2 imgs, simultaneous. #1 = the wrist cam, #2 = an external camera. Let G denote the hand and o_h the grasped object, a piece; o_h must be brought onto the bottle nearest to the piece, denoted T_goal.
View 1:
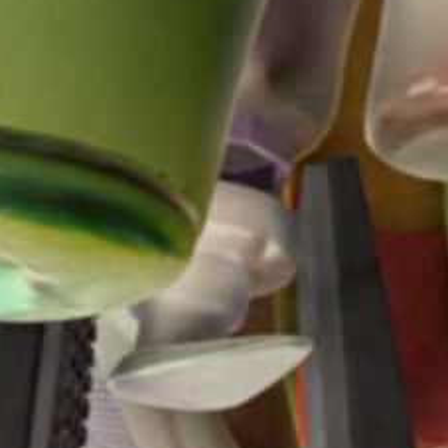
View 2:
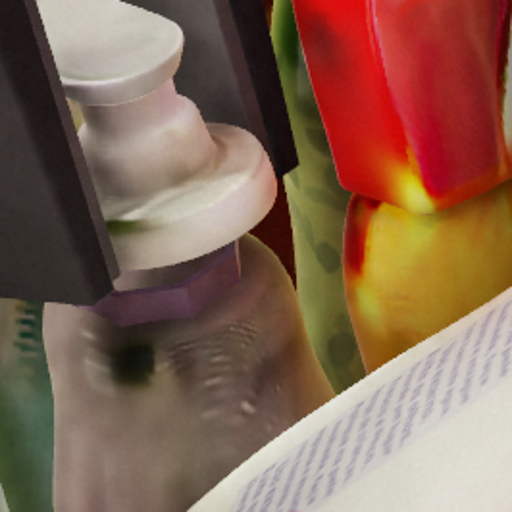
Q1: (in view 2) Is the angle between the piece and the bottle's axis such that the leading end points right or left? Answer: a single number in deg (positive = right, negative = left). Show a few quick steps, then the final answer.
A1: Leading end at [172, 217]
20 mm back along its center line: [134, 93]
If it were straight, that would be at [149, 97]
The difference has a component of 14.1 px left
At about 7.21 px/mm, that's 14.1 / 7.21 = 2.0 mm
Its tail end leans asin(2.0 / 20) = 6° that way, so its leading end points right
Answer: 6

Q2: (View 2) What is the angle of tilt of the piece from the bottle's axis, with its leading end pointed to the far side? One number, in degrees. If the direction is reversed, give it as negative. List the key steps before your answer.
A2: If it were straight, the piece would be seen about 58° from end-on
It's seen about 64° from end-on
Its tail end leans 64 - 58 = 6° to the far side, so its leading end points to the near side
Answer: -6

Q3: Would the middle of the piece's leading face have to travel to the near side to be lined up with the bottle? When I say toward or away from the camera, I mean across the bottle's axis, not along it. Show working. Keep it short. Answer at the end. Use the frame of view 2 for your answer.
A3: View 2: leading end at [172, 217], bottle at [149, 245]
View 1: leading end at [204, 223], bottle at [207, 171]
Let g be the gap along the axis, d the offset away from view 2's camera, and s the offset to the right in view 2
s ≈ 4.0 mm
In view 2 it looks 3.2 mm out along the axis: 0.84 g + 0.54 d = 3.2
In view 1 it looks 8.4 mm out along the axis: 0.92 g - 0.29 d + 0.25 s = 8.4
Solving: g = 6.7 mm, d = -4.4 mm
Answer: No

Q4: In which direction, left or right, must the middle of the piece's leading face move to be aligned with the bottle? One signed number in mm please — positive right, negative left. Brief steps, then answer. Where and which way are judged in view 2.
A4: Leading end at [172, 217], bottle at [149, 245]
Gap along the axis ≈ 6.6 mm
Pushed straight on, it lands at [180, 255]
Its miss has a component of 28.1 px right
Scale that way ≈ 6.96 px/mm
Offset = 28.1 / 6.96 = 4.0 mm
Answer: -4.0
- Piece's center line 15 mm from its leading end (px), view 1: [194, 312]
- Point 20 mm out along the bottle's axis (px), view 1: [195, 297]
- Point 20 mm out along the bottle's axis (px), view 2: [125, 127]
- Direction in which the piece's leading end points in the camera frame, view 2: [0.24, 0.84, 0.49]
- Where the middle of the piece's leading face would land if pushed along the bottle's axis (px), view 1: [207, 185]

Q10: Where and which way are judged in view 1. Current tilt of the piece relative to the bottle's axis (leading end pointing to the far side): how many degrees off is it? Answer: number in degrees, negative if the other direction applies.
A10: 8
